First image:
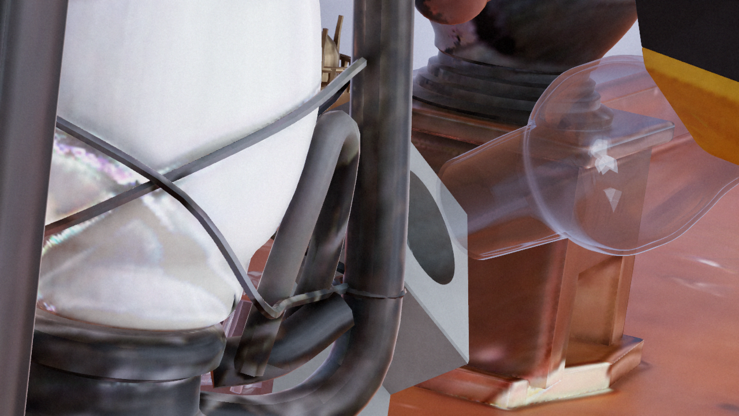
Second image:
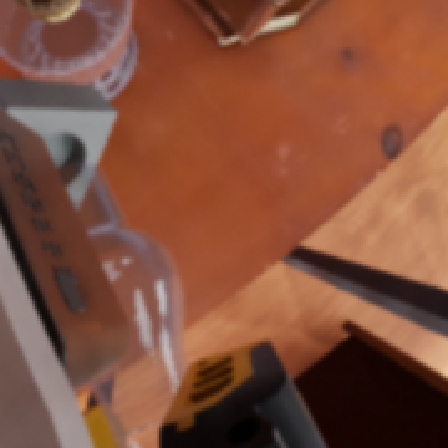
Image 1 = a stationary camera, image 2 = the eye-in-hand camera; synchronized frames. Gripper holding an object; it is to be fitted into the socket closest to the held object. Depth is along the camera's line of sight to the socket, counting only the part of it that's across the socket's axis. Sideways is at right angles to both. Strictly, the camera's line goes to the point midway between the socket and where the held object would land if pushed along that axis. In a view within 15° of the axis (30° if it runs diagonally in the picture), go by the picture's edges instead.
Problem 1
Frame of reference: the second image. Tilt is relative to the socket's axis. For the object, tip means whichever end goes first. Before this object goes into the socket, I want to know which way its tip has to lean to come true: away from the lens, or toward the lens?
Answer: Away from the lens
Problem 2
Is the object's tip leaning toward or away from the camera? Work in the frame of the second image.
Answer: It's leaning toward the camera.
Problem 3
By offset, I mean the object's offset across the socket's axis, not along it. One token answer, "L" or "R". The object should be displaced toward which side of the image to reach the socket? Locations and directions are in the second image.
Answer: L
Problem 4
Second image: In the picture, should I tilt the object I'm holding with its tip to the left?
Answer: Yes
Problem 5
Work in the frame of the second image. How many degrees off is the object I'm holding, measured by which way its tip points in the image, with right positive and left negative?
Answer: 14.7°
